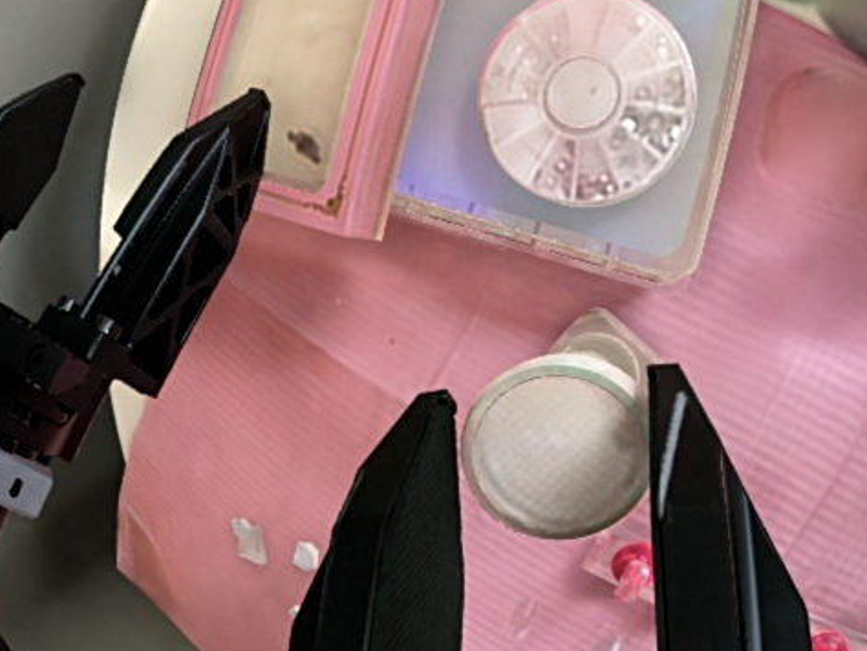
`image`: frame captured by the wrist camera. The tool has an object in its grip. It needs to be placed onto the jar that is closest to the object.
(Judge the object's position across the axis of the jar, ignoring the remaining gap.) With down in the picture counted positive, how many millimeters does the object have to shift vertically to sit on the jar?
2 mm

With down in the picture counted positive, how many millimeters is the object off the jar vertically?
-2 mm

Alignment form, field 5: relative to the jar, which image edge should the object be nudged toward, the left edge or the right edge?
Left edge
